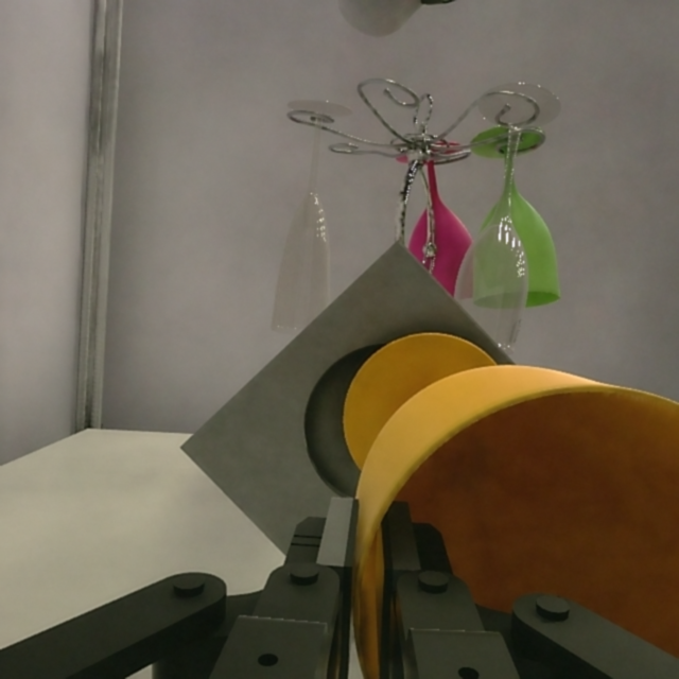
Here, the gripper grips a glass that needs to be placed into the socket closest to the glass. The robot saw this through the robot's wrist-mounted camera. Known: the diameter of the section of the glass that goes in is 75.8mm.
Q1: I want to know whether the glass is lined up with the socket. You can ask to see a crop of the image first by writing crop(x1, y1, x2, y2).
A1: crop(210, 150, 630, 570)
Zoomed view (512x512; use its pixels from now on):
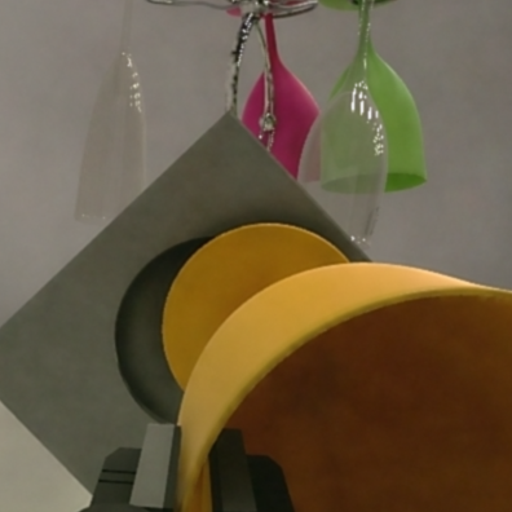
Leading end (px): (266, 327)
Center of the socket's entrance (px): (216, 338)
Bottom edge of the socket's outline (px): (216, 440)
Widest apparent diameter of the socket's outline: 205 px
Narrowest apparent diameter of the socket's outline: 202 px
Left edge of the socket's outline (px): (114, 339)
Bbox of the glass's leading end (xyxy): [162, 223, 370, 429]
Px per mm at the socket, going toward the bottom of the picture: 2.7
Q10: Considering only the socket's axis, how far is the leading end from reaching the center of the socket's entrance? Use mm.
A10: Hard to tell from nearly end-on: about 0 to 22 mm. A look from the side would help.
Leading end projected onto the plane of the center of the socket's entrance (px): (262, 324)
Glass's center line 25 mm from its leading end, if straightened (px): (280, 338)
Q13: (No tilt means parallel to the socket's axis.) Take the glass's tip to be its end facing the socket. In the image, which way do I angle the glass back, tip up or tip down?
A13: Tip down
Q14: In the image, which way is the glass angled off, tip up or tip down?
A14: Tip up
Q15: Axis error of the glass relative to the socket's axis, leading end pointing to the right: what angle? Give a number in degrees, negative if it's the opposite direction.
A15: +0.6
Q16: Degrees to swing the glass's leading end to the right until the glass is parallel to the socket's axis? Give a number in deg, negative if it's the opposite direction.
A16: -0.6
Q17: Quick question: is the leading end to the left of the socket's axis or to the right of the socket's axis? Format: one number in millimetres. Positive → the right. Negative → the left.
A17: +17.3
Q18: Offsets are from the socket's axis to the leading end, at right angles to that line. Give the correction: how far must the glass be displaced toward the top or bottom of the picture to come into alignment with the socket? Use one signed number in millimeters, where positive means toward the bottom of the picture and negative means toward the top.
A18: +5.3 mm
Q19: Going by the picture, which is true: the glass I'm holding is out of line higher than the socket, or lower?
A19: higher
